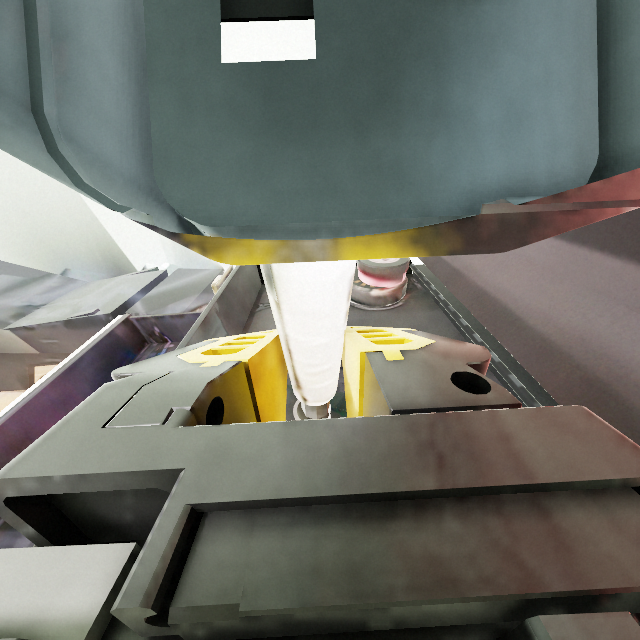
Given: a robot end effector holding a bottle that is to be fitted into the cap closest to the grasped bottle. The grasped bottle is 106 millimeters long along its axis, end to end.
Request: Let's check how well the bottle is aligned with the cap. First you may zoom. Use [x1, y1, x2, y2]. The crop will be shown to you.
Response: [270, 320, 400, 450]
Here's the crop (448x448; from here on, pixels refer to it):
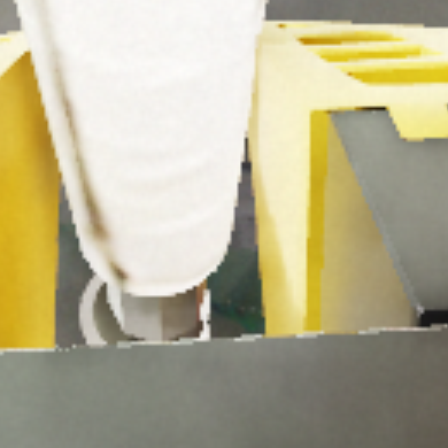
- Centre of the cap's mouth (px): [144, 306]
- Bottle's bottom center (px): [157, 297]
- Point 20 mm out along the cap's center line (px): [132, 237]
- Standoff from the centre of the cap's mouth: 2.1 mm
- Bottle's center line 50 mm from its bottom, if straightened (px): [127, 92]
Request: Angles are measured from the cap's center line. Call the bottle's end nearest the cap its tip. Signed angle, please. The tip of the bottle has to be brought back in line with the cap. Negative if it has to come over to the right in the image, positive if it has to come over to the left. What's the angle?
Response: -2.7°
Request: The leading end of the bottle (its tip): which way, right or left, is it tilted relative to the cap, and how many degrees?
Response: Left, 2.7°
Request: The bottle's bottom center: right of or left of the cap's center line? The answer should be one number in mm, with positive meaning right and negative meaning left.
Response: 2.6
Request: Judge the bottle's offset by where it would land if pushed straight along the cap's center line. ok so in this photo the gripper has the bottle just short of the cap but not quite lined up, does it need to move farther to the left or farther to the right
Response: farther to the left
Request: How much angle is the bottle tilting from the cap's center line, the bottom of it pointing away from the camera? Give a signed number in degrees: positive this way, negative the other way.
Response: 5.9
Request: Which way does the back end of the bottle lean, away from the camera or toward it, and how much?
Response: Toward the camera, 5.9 degrees.
